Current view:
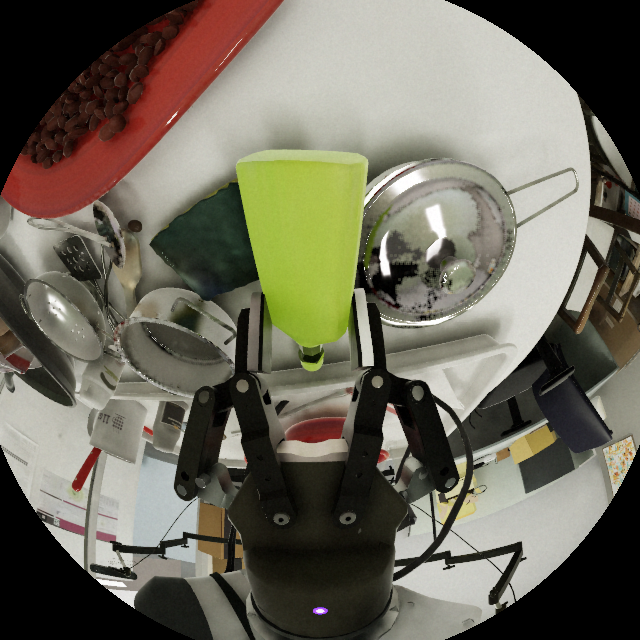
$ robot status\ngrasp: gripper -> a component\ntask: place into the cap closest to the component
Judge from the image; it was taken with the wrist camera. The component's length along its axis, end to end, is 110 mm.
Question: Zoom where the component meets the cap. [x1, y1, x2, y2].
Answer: [250, 280, 360, 390]
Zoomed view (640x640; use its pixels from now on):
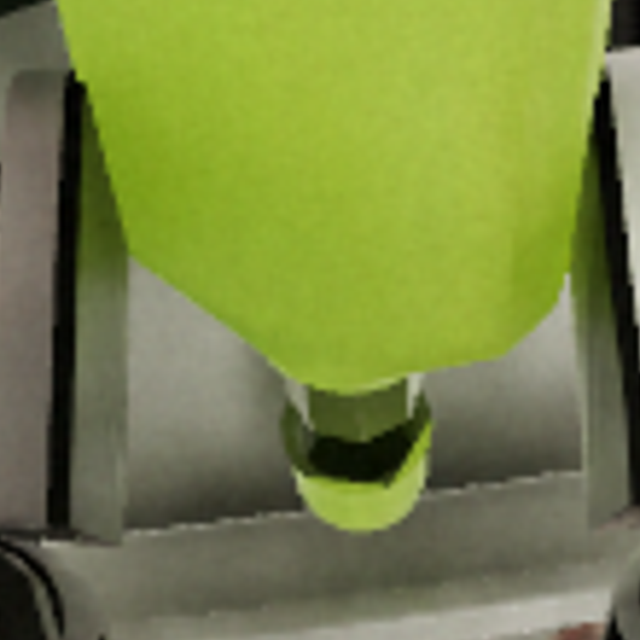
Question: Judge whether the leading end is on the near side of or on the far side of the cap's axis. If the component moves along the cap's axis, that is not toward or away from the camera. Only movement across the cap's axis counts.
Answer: near side
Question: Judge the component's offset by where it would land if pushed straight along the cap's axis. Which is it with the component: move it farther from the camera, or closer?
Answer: Move it farther from the camera, 8.7 mm.
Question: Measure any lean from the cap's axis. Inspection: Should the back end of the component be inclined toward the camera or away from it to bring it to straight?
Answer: The back end should be inclined 6° toward the camera.
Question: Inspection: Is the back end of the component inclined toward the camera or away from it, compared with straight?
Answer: The back end is inclined 6° away from the camera.
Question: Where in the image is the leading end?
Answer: (354, 384)
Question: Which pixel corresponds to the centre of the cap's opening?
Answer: (356, 424)
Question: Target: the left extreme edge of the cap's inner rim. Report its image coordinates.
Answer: (294, 431)
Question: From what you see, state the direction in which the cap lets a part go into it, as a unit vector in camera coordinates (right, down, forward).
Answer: [0.01, 0.53, 0.85]
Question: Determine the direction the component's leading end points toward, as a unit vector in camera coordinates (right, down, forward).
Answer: [0.01, 0.62, 0.79]
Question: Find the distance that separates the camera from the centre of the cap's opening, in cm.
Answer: 18.0 cm
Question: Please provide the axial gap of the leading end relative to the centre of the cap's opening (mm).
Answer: 29.9 mm
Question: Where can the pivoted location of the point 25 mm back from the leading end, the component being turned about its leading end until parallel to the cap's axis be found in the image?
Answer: (342, 265)
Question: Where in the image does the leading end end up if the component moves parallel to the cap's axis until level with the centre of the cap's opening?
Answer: (365, 486)
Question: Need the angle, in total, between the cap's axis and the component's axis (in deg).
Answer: 6°
